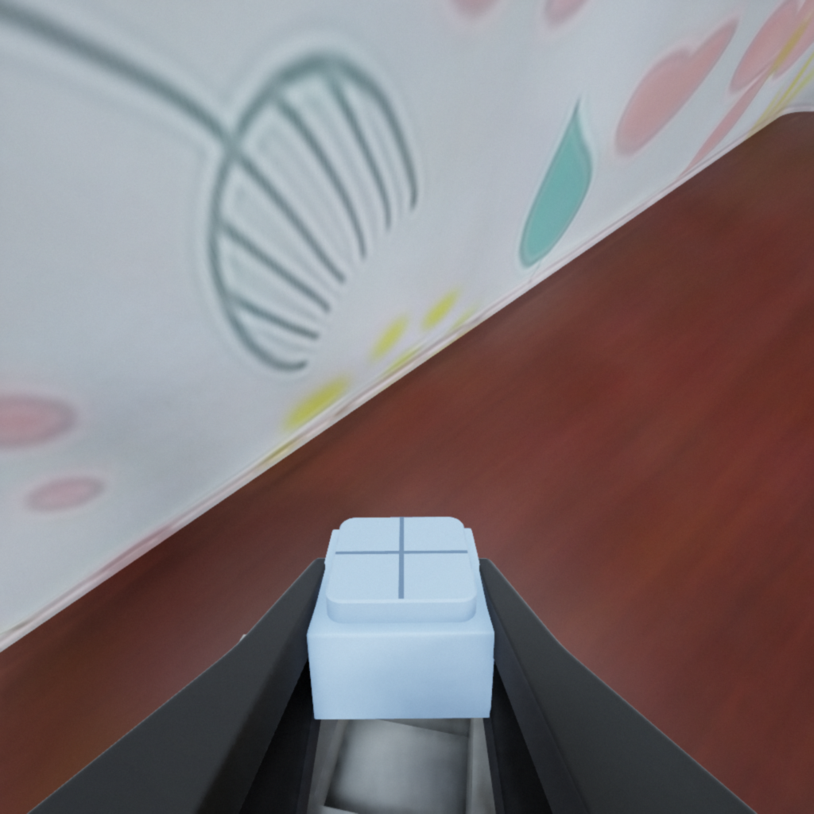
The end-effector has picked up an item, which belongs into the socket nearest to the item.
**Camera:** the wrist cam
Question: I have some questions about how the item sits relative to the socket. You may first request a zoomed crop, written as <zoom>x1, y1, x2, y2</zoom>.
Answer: <zoom>220, 404, 630, 814</zoom>
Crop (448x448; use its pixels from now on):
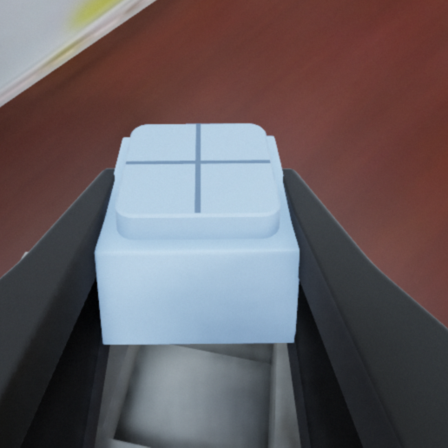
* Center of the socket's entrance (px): (199, 371)
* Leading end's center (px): (199, 267)
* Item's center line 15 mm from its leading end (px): (198, 203)
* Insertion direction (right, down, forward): [-0.07, 0.95, 0.31]
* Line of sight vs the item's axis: 44°
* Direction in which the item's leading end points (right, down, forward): [0.01, 0.95, 0.32]
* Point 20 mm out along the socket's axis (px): (205, 298)
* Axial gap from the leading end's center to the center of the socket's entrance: 29.7 mm
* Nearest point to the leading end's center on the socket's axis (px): (209, 260)

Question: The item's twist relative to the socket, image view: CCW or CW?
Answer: CCW

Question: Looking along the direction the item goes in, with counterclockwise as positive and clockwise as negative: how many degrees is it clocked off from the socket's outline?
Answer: 9°

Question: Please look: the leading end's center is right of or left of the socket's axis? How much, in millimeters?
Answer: 1.8 mm left

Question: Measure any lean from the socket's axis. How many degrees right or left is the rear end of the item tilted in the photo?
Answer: 4° left.

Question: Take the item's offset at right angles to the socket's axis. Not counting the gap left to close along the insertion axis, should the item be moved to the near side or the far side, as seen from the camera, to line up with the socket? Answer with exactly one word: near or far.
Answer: far

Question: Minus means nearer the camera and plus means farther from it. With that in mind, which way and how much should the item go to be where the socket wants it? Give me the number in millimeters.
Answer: +2.1 mm

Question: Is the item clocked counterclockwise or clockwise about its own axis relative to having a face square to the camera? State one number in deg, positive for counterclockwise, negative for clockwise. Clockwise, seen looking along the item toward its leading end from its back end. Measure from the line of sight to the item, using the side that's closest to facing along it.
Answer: -1

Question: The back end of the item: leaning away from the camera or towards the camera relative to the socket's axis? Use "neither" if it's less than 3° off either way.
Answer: neither

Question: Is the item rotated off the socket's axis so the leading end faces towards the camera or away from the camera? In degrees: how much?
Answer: 1° away
